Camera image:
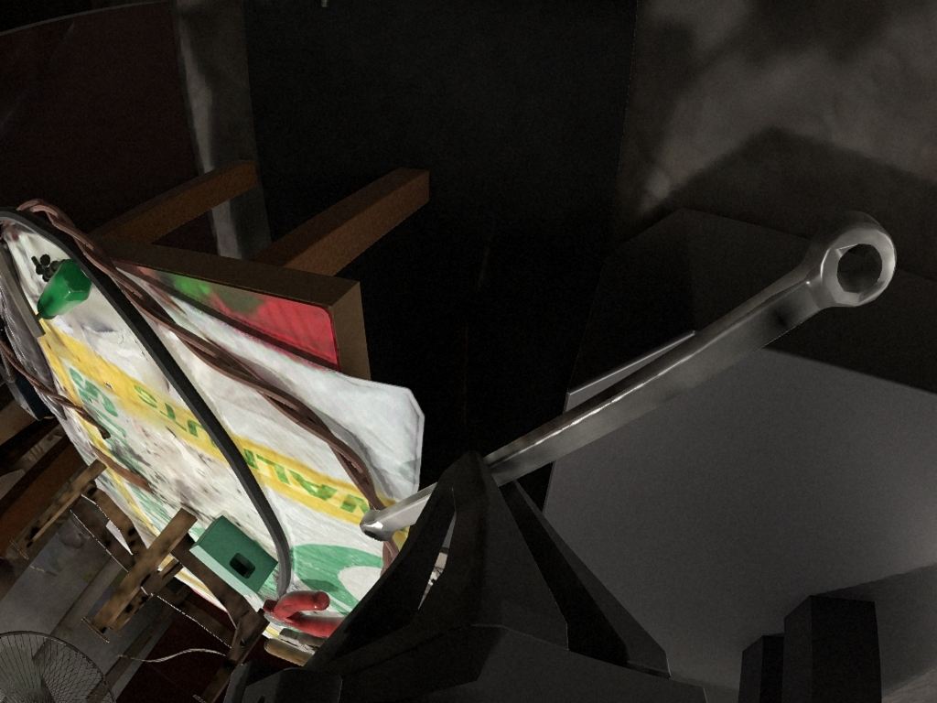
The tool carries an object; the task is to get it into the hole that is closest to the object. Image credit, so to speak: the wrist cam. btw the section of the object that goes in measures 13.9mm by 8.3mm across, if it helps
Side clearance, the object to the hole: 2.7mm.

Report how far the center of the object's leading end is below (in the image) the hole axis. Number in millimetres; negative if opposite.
0.1
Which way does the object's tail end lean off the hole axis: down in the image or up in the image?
up
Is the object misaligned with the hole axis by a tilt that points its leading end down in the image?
yes
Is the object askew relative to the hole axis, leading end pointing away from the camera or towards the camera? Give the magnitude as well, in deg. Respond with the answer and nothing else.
away, 1.0°
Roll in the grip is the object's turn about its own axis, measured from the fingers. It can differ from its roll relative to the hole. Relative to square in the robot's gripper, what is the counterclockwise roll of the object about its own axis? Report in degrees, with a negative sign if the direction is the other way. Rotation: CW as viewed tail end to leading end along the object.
-5.4
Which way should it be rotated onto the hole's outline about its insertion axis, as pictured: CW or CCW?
CW
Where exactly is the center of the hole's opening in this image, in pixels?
[242, 565]
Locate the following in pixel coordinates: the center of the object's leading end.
[369, 529]
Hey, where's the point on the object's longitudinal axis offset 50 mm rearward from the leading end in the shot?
[438, 498]
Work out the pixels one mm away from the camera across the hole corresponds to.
1.2
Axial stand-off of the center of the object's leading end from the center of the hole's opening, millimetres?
Can't tell exactly at this size: about 184 to 224 mm. A closer look would settle it.
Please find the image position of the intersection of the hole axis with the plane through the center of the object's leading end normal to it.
[370, 529]
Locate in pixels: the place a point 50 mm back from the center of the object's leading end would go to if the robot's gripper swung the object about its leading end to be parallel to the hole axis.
[443, 505]
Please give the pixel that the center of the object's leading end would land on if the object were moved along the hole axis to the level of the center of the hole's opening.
[241, 566]
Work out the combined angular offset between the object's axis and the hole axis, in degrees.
3.3°
